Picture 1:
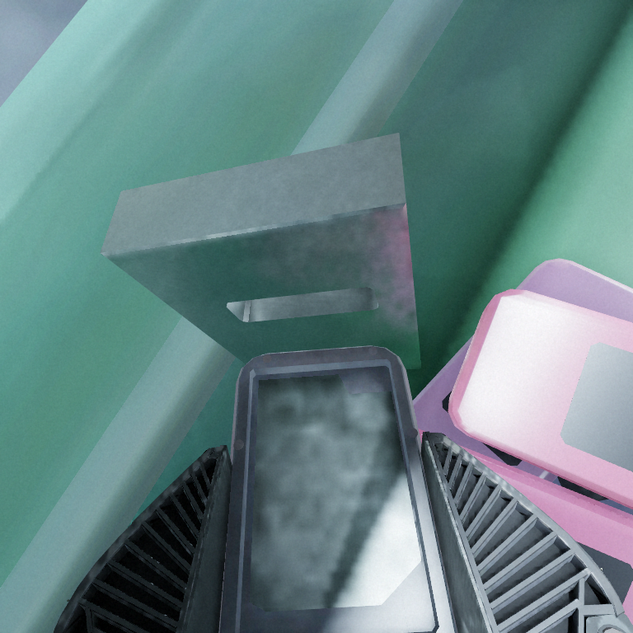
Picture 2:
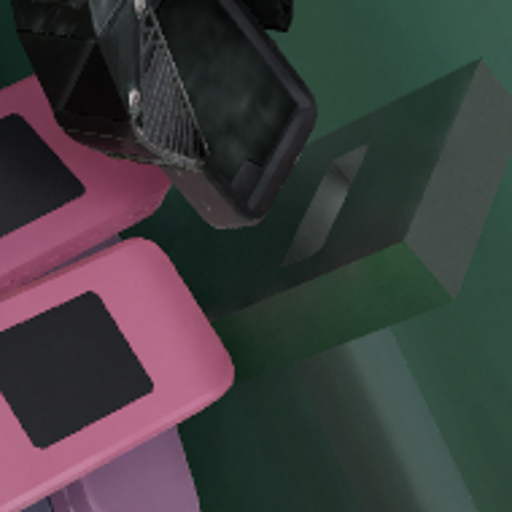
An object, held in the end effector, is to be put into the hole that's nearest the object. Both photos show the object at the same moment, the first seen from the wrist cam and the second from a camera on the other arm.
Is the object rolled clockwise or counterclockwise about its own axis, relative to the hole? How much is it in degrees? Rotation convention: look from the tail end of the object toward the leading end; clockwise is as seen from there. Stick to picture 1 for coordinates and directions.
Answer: Clockwise, 12.0 degrees

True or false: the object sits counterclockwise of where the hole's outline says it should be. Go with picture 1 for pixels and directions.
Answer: False.

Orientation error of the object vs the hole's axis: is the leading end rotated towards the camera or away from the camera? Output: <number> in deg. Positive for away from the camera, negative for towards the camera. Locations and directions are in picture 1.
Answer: 9.6

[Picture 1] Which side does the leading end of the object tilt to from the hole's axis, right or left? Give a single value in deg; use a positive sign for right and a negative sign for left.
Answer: -4.2

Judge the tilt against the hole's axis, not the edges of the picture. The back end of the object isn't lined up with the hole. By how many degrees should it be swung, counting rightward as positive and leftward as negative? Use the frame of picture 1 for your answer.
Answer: -4.2°

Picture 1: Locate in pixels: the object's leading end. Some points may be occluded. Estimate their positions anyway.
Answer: [319, 357]

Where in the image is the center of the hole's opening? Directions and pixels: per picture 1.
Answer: [301, 306]

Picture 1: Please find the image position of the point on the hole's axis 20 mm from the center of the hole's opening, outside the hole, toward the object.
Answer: [298, 357]

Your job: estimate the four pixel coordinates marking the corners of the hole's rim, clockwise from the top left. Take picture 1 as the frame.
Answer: [222, 303], [373, 286], [379, 309], [242, 322]

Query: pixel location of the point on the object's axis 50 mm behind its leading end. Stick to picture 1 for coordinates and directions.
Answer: [330, 520]

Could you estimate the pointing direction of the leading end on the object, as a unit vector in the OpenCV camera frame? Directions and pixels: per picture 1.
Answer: [-0.05, -0.81, 0.58]

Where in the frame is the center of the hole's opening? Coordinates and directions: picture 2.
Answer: [325, 204]

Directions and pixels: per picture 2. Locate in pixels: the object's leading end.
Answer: [275, 175]

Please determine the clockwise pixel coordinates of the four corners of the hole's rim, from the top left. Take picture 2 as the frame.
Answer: [331, 160], [371, 141], [320, 251], [278, 269]

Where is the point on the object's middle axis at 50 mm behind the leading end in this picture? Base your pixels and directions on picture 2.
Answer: [183, 59]

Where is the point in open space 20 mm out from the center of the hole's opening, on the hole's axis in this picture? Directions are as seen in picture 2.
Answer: [286, 158]

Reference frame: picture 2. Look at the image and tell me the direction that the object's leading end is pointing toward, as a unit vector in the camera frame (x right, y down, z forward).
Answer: [0.60, 0.61, 0.51]

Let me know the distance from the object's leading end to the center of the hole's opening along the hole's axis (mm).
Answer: 19.5 mm

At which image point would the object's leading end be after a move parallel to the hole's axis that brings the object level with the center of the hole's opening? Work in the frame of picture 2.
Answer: [314, 220]

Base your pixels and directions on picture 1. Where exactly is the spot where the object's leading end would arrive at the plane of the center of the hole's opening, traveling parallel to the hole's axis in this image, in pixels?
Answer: [321, 306]

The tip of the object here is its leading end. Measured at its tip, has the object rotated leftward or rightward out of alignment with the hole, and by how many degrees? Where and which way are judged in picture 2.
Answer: Leftward, 1.9°

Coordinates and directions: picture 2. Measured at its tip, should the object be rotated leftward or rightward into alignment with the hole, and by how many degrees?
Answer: Rightward, 1.9°

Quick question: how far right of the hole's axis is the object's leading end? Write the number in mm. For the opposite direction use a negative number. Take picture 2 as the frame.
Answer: -6.0

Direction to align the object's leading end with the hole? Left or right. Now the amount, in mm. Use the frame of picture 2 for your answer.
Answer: Right, 6.0 mm

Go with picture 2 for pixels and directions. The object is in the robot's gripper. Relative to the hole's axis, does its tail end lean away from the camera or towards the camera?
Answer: Towards

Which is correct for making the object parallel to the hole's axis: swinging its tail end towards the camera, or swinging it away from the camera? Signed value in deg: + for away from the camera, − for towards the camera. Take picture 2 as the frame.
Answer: 10.3
